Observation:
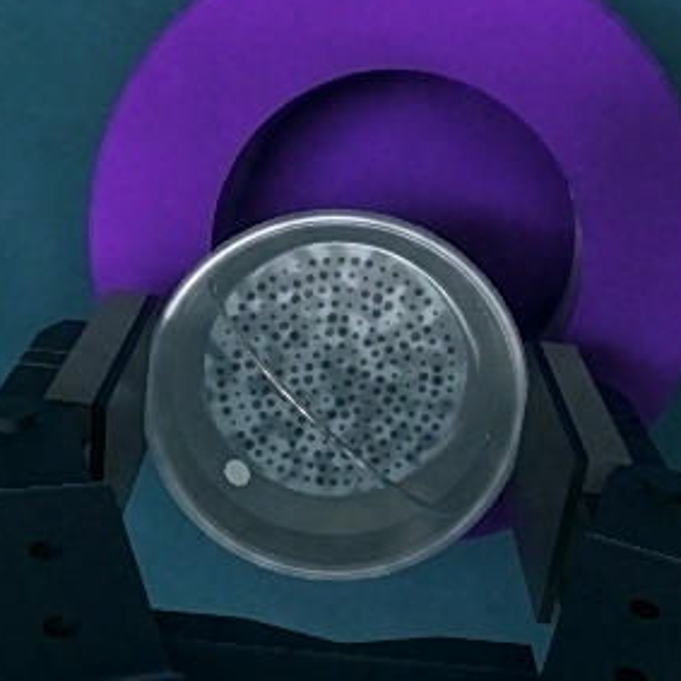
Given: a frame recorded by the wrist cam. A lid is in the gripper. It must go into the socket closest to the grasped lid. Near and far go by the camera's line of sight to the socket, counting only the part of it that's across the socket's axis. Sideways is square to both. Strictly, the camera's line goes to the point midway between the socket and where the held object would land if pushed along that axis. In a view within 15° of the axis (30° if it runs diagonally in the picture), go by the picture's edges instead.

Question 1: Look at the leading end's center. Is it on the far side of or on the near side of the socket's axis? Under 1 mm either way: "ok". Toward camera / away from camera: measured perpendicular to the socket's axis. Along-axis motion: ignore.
Far side
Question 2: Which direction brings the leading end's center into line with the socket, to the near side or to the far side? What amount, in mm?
18.0 mm to the near side
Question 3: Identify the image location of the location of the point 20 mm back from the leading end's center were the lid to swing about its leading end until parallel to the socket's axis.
(314, 419)
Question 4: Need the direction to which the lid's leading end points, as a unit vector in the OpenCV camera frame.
[-0.07, -0.26, 0.96]
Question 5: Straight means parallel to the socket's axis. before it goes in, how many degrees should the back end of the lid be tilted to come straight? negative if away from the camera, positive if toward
-5°
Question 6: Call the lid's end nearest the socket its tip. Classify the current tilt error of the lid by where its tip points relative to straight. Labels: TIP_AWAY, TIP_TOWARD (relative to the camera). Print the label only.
TIP_AWAY
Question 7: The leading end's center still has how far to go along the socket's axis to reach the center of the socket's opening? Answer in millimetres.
Unclear when looking along the axis: about 0 to 14 mm. A side view would settle it.
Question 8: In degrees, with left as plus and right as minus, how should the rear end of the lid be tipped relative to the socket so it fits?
+7°
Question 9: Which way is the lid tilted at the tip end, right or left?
Left
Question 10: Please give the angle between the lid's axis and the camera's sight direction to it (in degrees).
16
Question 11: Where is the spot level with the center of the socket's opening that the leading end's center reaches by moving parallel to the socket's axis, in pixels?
(339, 367)
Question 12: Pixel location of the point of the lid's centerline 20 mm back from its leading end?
(337, 415)
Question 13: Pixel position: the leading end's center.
(336, 372)
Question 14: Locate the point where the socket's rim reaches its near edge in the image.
(475, 87)
